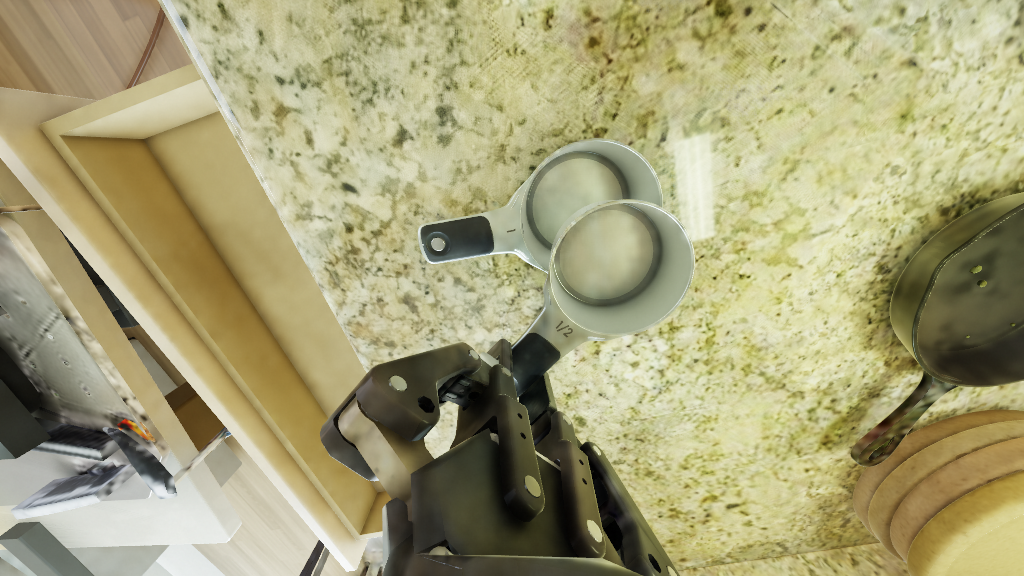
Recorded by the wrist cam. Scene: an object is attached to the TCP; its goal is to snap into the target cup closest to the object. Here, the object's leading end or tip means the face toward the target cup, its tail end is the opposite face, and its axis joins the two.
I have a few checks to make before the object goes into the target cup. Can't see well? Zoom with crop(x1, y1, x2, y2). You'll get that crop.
crop(400, 0, 780, 380)
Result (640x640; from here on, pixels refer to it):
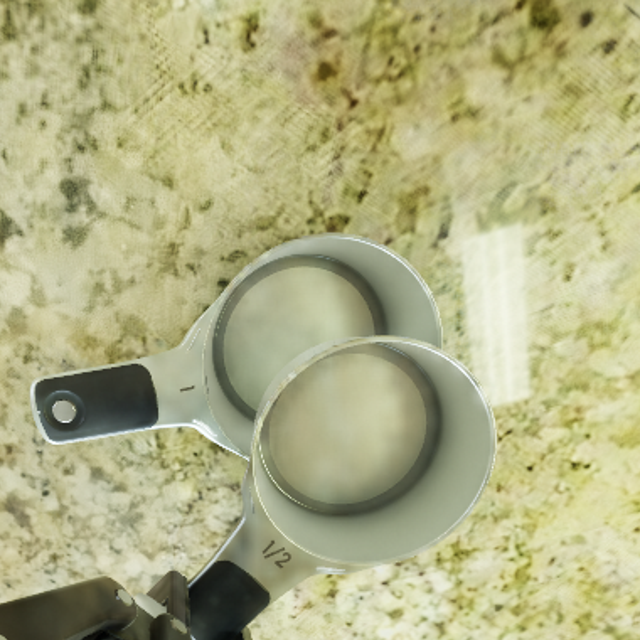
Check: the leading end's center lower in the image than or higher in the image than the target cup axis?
Lower
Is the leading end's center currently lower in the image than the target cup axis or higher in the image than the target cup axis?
Lower
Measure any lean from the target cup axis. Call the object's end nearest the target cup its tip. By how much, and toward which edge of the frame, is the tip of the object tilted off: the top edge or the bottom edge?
2° toward the bottom edge
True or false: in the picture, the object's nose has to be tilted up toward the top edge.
True
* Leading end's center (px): [346, 432]
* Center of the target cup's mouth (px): [320, 366]
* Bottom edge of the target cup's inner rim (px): [310, 475]
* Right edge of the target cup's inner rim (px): [438, 366]
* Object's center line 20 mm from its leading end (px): [359, 447]
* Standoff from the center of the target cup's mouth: 8.0 mm
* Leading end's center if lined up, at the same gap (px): [325, 370]
